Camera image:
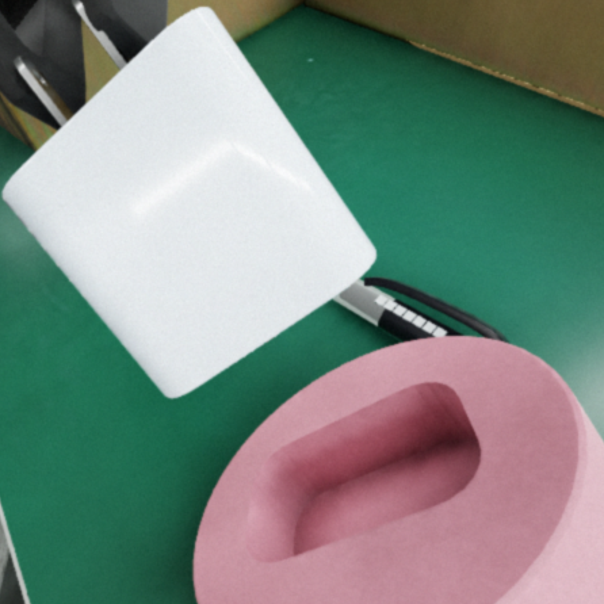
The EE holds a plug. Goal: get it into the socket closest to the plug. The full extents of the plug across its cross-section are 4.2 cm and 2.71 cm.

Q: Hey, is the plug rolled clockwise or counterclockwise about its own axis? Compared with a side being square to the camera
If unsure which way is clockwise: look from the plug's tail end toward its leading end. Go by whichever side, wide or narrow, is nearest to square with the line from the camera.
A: Clockwise
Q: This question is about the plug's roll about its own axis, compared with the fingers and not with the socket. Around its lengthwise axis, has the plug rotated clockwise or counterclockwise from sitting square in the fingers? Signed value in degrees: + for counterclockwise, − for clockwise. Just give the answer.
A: +9
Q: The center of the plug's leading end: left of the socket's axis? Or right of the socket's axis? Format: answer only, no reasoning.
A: Right
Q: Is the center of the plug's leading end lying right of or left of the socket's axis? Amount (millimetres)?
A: 5.5 mm right
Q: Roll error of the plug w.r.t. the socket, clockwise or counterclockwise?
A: Counterclockwise
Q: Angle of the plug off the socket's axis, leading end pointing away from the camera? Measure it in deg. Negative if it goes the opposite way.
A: -4
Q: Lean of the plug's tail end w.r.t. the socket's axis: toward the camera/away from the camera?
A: Away
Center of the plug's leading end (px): (265, 320)
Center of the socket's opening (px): (346, 468)
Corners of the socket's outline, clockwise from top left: (256, 458), (446, 368), (498, 483), (239, 575)
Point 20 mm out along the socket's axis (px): (287, 395)
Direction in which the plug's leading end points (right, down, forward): [0.61, 0.77, 0.17]
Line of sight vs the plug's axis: 76°
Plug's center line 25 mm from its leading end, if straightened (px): (175, 205)
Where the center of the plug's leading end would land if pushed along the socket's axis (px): (371, 453)
